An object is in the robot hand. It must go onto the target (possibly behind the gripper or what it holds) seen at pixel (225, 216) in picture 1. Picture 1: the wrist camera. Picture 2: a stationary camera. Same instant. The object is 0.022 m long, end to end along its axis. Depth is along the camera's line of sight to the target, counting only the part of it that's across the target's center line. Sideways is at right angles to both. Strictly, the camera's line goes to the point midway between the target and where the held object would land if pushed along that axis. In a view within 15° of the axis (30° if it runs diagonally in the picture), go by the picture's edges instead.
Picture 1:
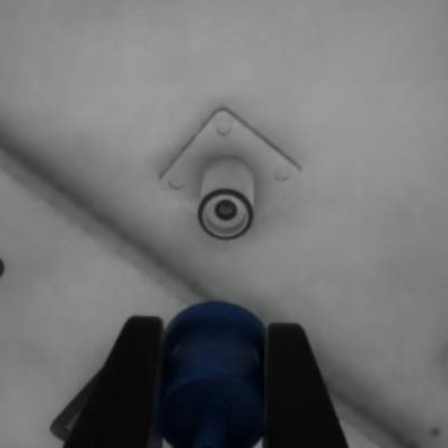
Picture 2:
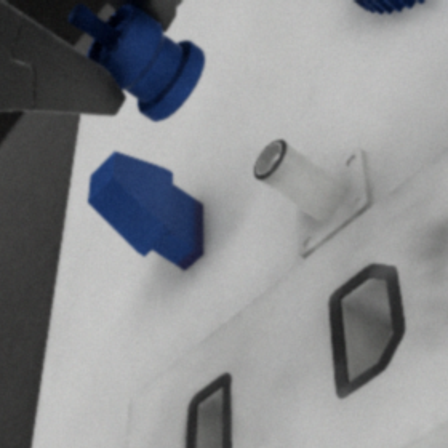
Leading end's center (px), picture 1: (216, 347)
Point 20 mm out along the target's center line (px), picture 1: (219, 277)
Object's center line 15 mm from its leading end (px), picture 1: (211, 417)
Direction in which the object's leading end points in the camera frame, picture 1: [0.06, -0.41, 0.91]
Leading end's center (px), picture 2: (178, 86)
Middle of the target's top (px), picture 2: (268, 158)
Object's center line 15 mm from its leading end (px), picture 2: (108, 36)
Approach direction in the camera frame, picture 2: [0.80, 0.47, 0.39]
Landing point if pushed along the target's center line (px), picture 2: (287, 163)
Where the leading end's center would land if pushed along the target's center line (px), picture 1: (224, 261)

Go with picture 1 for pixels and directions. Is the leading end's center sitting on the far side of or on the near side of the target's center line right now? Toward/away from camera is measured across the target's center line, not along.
Far side

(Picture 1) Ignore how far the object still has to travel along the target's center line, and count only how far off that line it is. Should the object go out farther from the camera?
No

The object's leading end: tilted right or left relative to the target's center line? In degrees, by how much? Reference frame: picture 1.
0°

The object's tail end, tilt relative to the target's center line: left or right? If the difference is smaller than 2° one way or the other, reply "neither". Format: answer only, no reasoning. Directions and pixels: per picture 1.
neither

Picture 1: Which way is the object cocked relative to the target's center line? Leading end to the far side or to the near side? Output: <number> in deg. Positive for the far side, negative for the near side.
-1

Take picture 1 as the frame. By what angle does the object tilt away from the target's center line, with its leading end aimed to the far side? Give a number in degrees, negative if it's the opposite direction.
-1

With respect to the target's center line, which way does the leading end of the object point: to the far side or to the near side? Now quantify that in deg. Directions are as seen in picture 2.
Far side, 1°

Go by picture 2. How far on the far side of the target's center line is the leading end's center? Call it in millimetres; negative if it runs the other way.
-7.5

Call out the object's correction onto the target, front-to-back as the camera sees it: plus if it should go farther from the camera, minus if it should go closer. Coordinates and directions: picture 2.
+7.5 mm
